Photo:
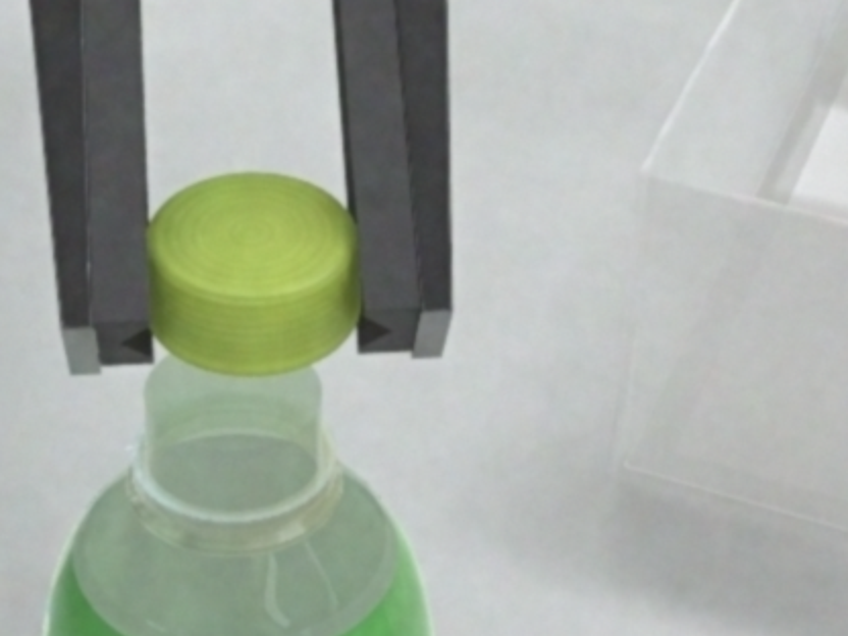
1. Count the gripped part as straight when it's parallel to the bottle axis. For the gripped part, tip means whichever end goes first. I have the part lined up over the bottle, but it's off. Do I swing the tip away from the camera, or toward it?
Toward the camera.
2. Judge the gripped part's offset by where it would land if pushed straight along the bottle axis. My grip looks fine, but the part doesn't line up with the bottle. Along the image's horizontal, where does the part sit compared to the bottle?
To the right of it.
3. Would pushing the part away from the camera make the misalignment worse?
Yes
